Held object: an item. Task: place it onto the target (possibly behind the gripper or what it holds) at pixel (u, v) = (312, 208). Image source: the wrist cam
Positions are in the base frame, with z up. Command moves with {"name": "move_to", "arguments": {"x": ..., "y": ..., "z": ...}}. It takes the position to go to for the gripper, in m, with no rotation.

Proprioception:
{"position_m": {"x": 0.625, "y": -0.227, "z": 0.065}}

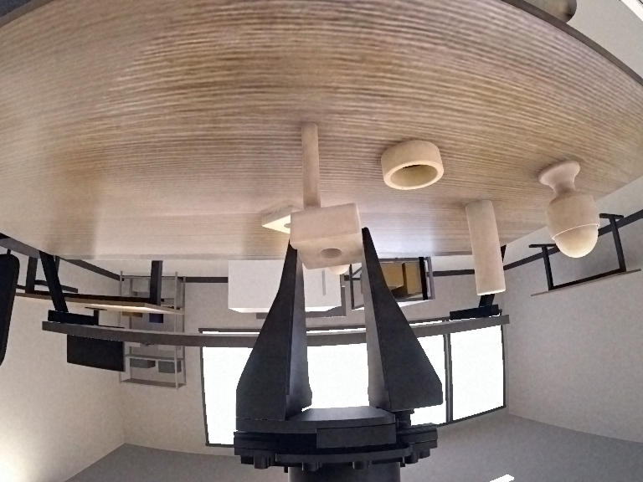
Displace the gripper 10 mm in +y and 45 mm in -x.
{"name": "move_to", "arguments": {"x": 0.580, "y": -0.217, "z": 0.065}}
